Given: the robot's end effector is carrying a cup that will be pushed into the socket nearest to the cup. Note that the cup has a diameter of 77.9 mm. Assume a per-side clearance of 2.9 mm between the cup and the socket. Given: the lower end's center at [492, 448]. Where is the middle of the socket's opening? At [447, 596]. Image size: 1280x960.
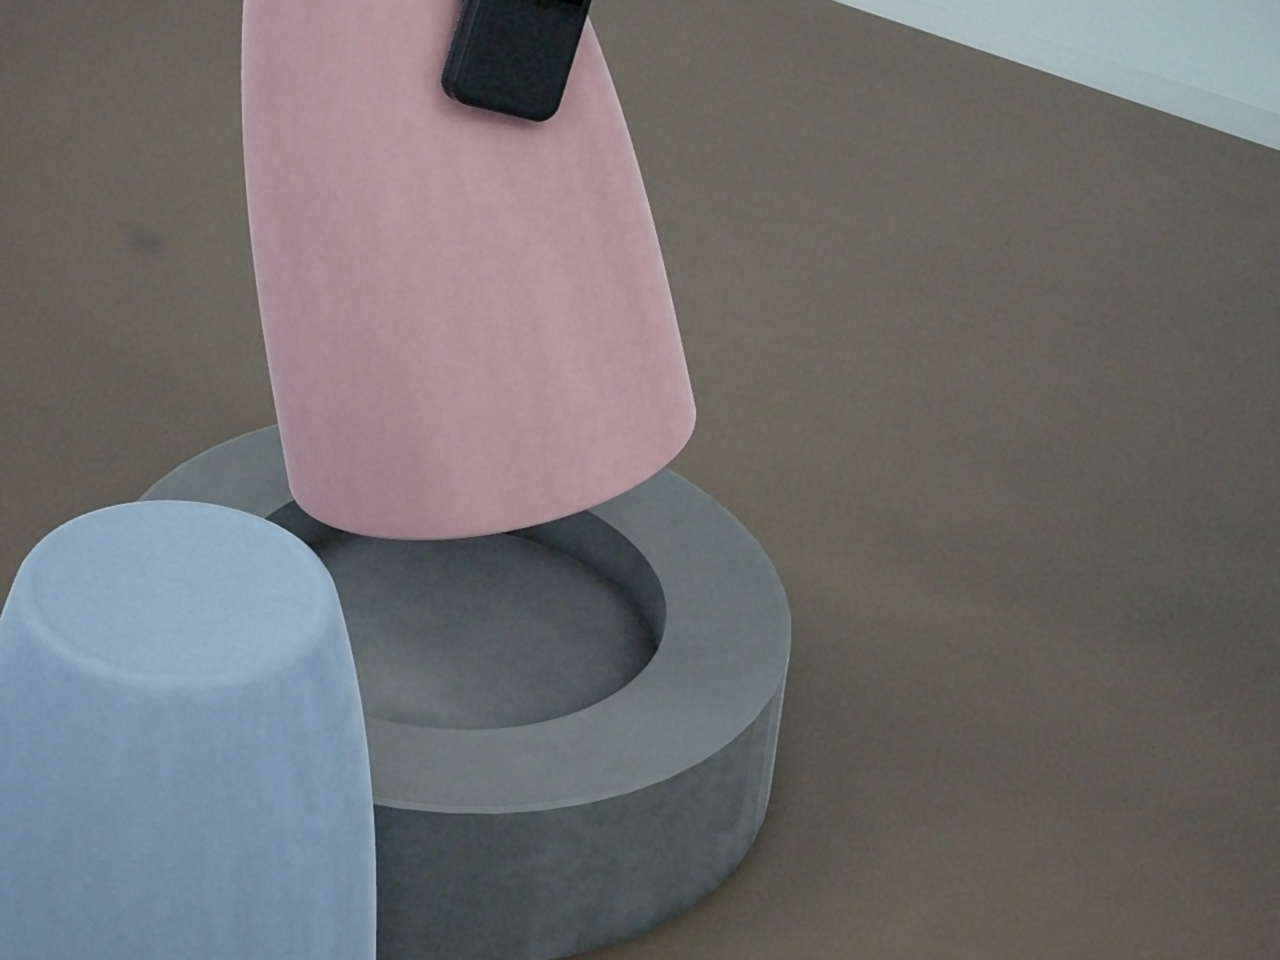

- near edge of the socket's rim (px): [434, 728]
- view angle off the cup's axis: 67°
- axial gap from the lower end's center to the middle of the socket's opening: 0.0280 m
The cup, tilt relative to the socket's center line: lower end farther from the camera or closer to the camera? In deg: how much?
9° closer
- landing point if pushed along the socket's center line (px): [481, 569]
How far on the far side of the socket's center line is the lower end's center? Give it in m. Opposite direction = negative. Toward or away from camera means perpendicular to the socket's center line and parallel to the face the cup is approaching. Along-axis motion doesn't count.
+0.0098
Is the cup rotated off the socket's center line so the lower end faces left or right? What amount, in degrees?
15° right
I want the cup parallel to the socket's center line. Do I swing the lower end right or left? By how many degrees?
15° left
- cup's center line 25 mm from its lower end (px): [469, 327]
